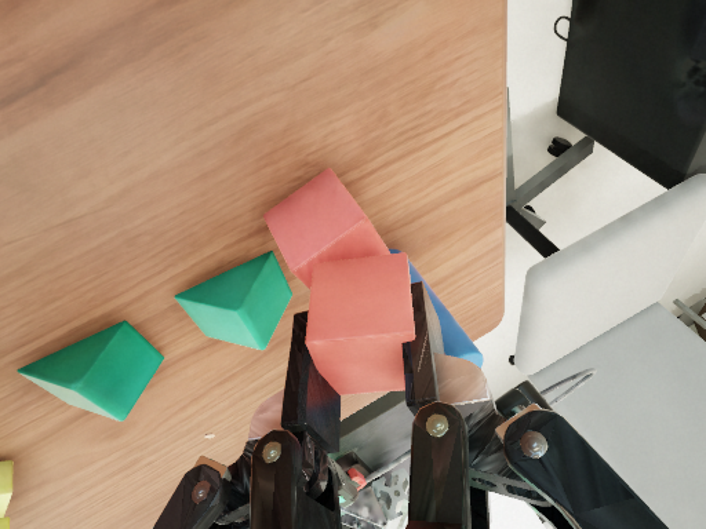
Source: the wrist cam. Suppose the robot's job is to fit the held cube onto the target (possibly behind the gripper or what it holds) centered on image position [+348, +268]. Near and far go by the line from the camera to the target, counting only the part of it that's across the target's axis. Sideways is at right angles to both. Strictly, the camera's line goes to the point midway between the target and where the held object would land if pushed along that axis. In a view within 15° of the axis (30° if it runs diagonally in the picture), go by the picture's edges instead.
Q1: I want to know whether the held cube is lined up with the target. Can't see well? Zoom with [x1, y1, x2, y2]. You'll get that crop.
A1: [230, 150, 480, 400]
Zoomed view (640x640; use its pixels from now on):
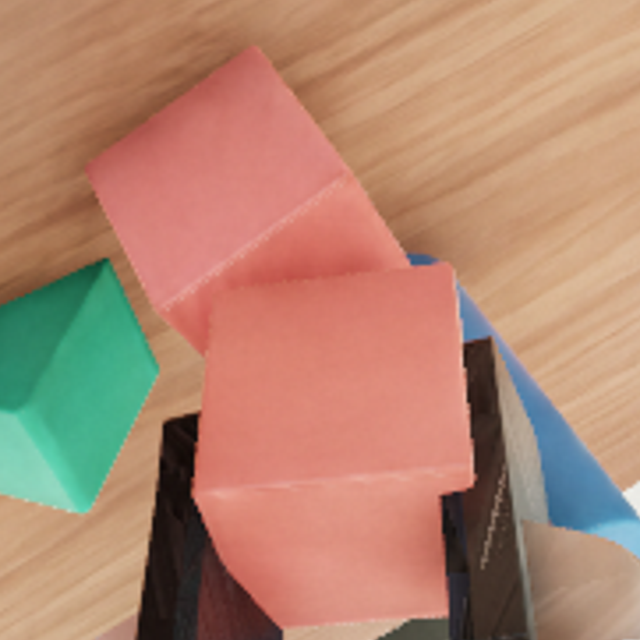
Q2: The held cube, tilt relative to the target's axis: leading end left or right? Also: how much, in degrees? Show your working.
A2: Leading end at [349, 354]
20 mm back along its center line: [352, 488]
If it were straight, that would be at [427, 474]
The difference has a component of 70.1 px left
At about 8.76 px/mm, that's 70.1 / 8.76 = 8.0 mm
Its back end leans asin(8.0 / 20) = 24° that way, so its leading end points right
Answer: 24 deg right
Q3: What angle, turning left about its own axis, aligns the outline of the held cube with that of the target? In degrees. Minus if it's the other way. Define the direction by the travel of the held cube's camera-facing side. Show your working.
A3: Across its leading end, its midline runs from [237, 366] to [464, 341]
Matched to the target, that would run from [248, 385] to [457, 321]
So it's rolled about 16° right
Answer: 16
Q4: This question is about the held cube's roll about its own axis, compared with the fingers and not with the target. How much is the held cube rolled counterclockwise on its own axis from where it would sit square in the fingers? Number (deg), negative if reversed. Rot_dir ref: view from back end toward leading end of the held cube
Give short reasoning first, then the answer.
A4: Across its leading end, its midline runs from [237, 366] to [464, 341]
Square in the fingers, that would run from [244, 381] to [459, 325]
So it's rolled about 12° clockwise
Answer: -12
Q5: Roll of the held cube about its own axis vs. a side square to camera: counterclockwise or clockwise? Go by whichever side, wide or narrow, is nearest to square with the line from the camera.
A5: Counterclockwise
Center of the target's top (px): [302, 302]
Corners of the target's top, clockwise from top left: [153, 313], [353, 171], [431, 293], [259, 414]
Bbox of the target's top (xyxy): [153, 171, 431, 414]
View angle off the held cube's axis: 50 deg
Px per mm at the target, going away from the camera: 4.8
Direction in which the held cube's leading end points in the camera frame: [0.00, -0.73, 0.69]
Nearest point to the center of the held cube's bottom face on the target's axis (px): [336, 355]
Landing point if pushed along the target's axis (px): [315, 301]
